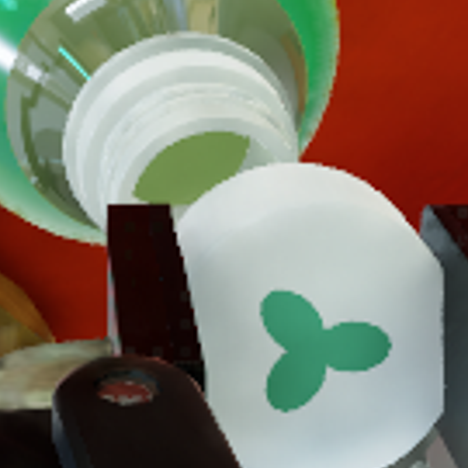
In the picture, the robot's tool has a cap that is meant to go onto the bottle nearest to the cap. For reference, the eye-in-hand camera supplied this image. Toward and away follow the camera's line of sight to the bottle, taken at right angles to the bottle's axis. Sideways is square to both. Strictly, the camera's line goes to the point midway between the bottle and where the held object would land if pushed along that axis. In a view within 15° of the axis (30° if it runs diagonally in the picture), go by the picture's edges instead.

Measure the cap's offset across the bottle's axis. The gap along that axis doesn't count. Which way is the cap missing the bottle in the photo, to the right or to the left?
It's missing it to the right.
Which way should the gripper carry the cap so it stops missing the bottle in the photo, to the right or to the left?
It should carry it to the left.
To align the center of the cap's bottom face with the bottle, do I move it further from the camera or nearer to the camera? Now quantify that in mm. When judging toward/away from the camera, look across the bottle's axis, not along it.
2.1 mm further
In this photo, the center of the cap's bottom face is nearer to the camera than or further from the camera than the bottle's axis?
Nearer
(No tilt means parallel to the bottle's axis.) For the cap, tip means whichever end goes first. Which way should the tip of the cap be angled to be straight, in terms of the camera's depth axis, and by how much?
Toward the camera, 13°
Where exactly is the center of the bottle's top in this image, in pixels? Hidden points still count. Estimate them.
(210, 206)
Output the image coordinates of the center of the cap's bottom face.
(289, 294)
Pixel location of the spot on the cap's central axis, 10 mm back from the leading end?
(305, 326)
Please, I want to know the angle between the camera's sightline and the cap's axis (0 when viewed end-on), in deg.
21
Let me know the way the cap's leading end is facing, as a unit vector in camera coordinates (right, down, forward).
[-0.02, -0.11, 0.99]
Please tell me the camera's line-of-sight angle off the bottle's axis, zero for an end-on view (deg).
31
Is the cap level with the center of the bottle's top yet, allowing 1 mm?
No
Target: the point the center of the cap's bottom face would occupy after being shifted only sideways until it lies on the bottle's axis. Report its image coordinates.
(267, 323)
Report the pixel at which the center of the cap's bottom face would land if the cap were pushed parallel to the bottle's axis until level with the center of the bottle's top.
(229, 181)
